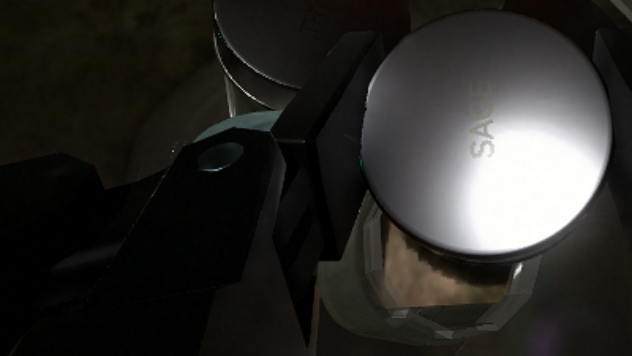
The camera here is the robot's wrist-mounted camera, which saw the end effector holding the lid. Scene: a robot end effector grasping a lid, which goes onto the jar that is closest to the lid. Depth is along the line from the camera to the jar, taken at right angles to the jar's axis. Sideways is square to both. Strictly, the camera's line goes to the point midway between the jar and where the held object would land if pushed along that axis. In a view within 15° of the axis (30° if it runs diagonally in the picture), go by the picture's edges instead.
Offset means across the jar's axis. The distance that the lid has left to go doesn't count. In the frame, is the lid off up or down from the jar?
up
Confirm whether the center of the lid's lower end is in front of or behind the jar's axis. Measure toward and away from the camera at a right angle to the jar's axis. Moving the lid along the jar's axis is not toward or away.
Behind
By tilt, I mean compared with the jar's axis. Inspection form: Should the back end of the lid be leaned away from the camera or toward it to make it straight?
The back end should be leaned 26° away from the camera.
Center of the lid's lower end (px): (486, 141)
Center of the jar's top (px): (461, 233)
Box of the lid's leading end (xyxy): [374, 38, 606, 265]
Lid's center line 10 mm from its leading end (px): (482, 126)
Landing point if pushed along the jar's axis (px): (458, 163)
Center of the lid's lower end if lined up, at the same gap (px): (493, 220)
